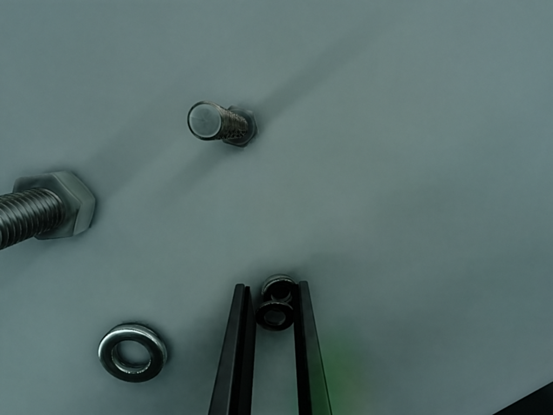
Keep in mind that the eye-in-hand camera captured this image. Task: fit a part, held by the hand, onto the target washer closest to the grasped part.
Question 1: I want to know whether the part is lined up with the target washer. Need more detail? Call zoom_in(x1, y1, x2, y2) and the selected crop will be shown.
zoom_in(220, 260, 320, 360)
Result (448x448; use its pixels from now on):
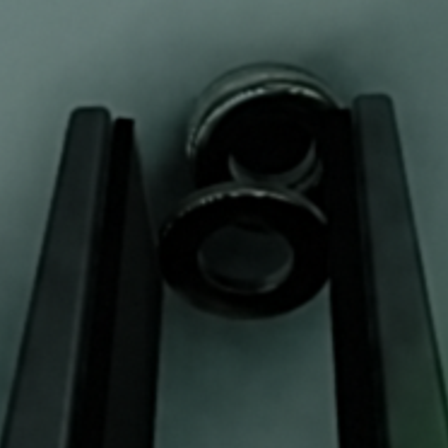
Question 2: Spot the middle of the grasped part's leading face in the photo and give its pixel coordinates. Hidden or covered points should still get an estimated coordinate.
(246, 244)
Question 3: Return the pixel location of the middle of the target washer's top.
(274, 162)
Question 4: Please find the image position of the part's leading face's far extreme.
(246, 306)
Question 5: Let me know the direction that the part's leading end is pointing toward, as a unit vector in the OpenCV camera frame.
[0.01, -0.44, 0.90]
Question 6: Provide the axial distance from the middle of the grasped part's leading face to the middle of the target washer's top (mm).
5.1
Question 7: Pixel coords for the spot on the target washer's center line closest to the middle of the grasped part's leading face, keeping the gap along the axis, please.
(275, 189)
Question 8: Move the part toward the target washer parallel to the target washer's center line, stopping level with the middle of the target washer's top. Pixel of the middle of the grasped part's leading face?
(246, 216)
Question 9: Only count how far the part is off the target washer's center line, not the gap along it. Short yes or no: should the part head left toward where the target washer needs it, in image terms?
No
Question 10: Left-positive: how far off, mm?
3.2 mm
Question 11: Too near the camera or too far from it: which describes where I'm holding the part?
Too far from it.
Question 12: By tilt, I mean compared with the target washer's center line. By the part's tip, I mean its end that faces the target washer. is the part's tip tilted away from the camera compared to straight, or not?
no
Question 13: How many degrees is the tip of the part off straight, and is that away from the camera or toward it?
11°, toward the camera
